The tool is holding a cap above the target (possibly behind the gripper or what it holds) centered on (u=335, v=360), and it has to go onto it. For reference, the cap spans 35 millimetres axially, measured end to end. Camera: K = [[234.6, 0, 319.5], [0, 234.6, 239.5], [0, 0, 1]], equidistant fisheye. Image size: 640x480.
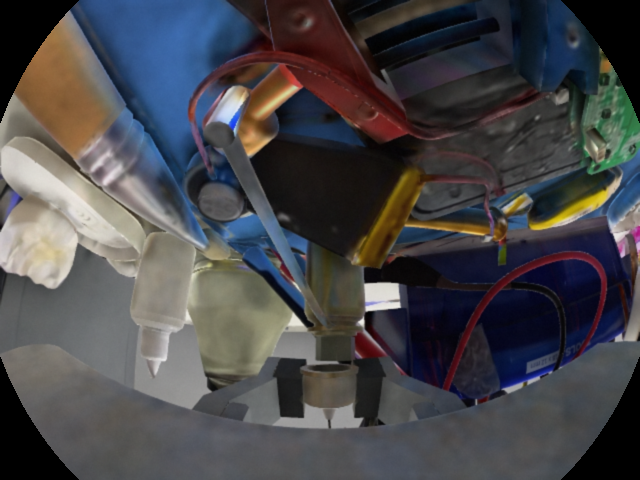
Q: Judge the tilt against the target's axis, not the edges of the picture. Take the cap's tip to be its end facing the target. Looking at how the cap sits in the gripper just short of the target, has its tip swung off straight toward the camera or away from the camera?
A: Its tip has swung 5° toward the camera.

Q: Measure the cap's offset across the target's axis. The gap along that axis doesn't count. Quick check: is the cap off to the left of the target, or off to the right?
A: It's off to the left.
